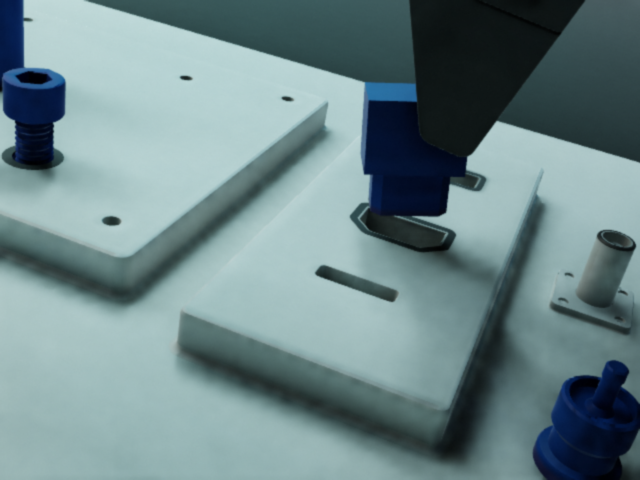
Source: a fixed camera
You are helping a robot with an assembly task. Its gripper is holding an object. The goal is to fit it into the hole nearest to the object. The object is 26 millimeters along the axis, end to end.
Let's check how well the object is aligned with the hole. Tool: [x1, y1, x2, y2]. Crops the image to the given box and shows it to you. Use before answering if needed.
[270, 60, 530, 320]
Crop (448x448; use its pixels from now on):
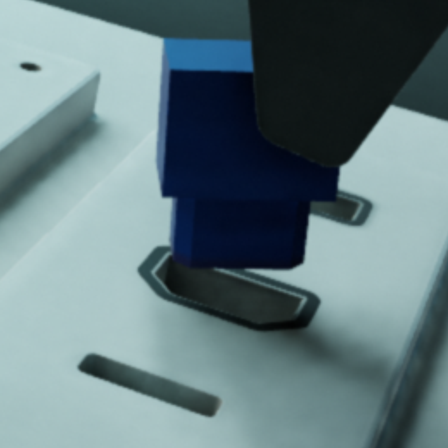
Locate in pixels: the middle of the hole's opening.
(225, 290)
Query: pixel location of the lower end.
(236, 255)
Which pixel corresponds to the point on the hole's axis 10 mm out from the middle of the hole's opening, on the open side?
(243, 222)
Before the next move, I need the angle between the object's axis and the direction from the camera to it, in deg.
65 degrees
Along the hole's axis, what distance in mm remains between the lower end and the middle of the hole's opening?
5.4 mm
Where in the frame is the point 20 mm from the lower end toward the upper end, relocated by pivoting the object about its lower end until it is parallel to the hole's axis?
(272, 110)
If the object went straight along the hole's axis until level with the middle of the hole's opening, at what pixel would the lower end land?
(227, 291)
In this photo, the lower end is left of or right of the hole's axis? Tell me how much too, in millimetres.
right, 0.2 mm
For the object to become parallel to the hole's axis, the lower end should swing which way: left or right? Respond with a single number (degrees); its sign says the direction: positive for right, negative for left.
-8
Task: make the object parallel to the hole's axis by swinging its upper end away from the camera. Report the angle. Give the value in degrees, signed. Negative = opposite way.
-1
